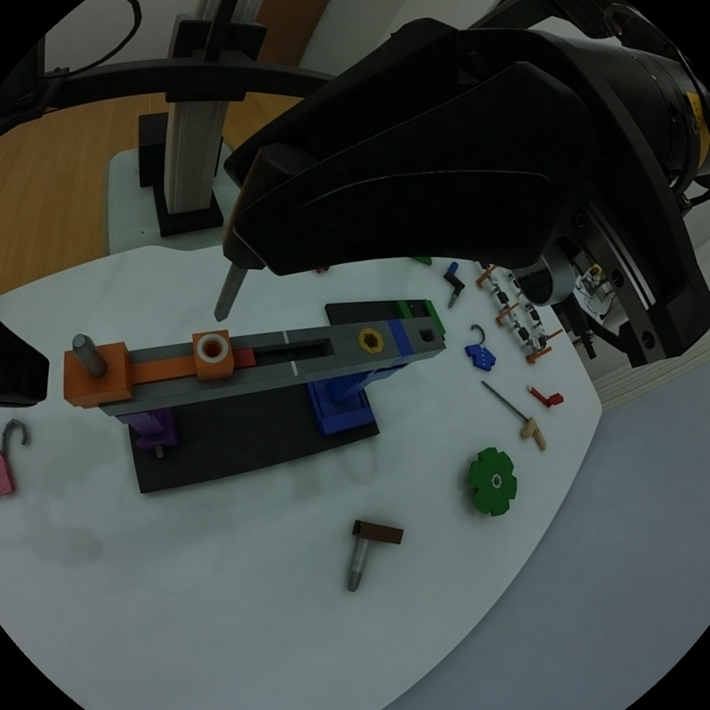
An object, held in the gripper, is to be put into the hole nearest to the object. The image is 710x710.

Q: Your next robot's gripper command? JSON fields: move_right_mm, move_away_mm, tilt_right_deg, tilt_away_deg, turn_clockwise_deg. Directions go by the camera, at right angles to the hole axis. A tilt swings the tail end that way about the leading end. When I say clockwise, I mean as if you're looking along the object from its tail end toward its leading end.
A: {"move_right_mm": -1.9, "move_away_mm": -0.3, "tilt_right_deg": -9, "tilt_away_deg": -2, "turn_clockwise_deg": 0}
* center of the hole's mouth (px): [212, 347]
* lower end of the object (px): [218, 320]
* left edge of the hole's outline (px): [202, 347]
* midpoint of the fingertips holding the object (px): [252, 215]
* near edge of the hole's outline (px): [212, 357]
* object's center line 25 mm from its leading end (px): [233, 281]
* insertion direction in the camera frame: [-0.42, 0.42, 0.81]
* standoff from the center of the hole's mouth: 24.6 mm
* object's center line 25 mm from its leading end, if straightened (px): [222, 281]
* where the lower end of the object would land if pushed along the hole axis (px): [216, 347]
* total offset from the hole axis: 1.9 mm
